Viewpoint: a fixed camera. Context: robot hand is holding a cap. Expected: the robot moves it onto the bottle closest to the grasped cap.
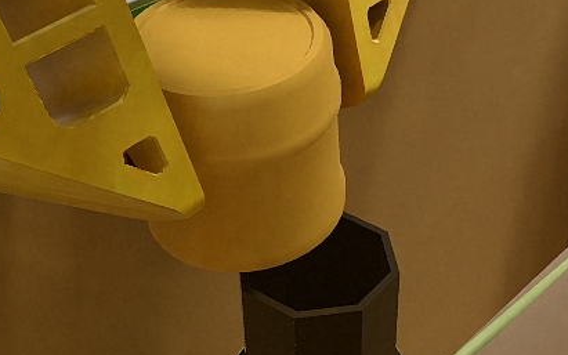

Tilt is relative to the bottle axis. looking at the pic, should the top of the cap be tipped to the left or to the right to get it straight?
right

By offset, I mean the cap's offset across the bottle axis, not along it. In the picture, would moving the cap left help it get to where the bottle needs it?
No

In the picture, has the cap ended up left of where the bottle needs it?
Yes

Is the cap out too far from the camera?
Yes

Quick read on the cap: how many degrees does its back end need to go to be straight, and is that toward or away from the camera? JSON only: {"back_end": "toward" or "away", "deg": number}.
{"back_end": "away", "deg": 5}

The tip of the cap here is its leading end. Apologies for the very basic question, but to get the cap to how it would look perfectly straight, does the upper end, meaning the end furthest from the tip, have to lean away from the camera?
Yes
